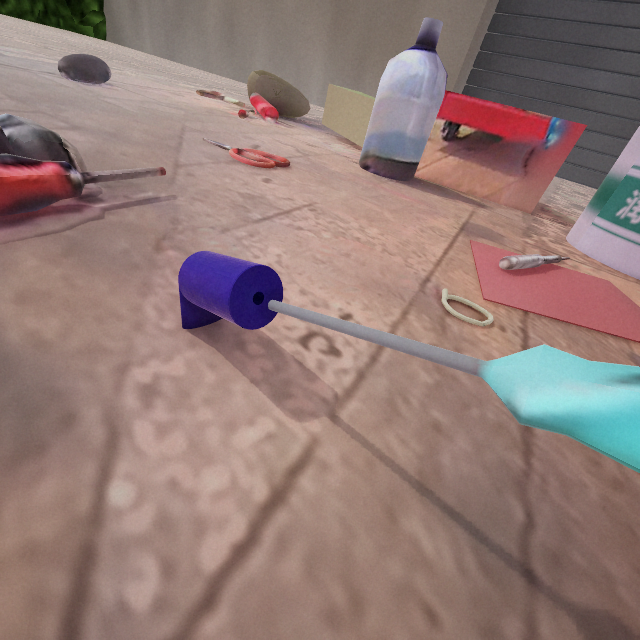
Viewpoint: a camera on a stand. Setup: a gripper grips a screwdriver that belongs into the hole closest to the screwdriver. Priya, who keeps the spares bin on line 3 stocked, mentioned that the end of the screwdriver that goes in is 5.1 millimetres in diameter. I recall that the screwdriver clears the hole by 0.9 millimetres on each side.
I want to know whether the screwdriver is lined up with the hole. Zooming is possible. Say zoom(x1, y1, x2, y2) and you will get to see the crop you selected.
zoom(210, 250, 310, 350)
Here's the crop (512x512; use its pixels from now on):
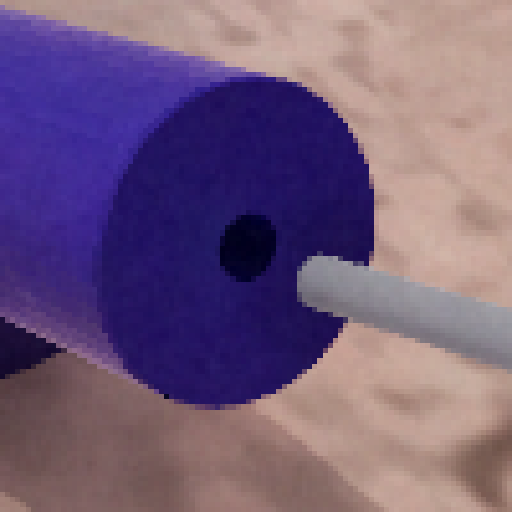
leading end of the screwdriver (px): (317, 281)
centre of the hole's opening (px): (248, 247)
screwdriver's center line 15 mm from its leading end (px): (429, 315)
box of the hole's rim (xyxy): [219, 212, 277, 281]
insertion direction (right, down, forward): [-0.74, -0.27, 0.62]
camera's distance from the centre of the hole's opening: 15.4 cm
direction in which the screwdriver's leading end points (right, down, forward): [-0.76, -0.23, 0.60]

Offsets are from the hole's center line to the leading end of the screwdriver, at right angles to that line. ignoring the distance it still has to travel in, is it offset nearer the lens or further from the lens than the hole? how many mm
further from the lens, 2.6 mm

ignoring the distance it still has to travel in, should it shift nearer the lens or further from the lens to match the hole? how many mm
nearer the lens, 2.6 mm

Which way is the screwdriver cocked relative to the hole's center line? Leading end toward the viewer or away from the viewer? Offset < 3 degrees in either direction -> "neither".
neither

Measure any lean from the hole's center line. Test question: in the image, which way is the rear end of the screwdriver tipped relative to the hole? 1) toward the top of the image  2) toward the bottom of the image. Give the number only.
1

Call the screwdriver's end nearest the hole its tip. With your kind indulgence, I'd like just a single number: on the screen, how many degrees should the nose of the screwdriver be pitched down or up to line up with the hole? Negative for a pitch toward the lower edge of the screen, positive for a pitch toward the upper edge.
+3°
